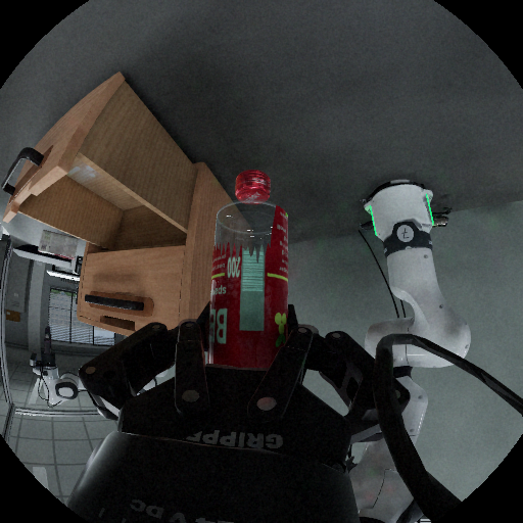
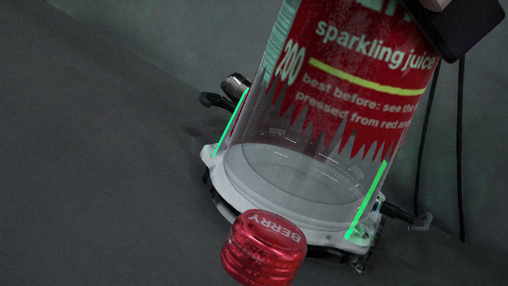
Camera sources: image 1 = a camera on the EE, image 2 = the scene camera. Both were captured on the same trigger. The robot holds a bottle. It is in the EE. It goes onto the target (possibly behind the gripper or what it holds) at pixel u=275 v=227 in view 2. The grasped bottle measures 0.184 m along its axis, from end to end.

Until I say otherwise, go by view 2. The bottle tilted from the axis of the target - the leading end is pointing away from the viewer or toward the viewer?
Away
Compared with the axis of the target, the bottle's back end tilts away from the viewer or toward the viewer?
Toward
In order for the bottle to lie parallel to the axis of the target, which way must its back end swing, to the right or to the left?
Right
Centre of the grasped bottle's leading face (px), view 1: [252, 214]
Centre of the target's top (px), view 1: [252, 198]
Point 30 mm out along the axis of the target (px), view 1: [250, 233]
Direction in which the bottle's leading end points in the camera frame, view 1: [0.02, -0.96, 0.29]
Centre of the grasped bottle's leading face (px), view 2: [292, 192]
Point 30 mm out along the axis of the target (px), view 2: [310, 154]
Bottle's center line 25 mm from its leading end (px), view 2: [319, 129]
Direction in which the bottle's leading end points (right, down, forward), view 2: [-0.33, 0.87, 0.38]
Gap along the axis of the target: 14.2 mm
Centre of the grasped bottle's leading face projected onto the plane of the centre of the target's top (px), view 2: [276, 226]
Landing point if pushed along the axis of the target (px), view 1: [252, 198]
